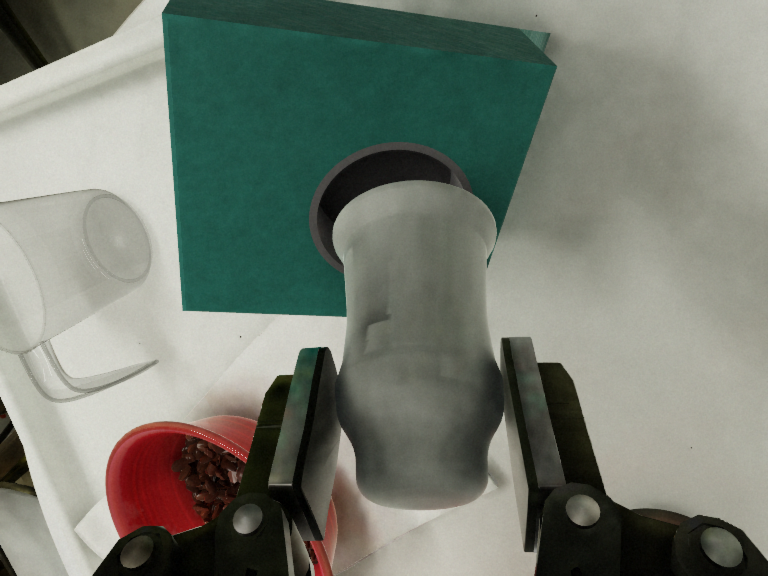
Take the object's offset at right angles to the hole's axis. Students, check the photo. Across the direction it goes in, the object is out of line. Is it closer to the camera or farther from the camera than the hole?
Closer

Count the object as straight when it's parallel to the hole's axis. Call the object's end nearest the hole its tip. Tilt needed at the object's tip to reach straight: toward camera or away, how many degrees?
Away, 15.5°

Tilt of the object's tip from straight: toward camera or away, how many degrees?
Toward, 15.5°

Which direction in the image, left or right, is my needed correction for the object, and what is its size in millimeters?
Left, 5 mm

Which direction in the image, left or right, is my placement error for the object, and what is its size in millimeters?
Right, 5 mm

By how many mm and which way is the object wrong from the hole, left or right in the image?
5 mm right

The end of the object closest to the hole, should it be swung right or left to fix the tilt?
It should be swung left.
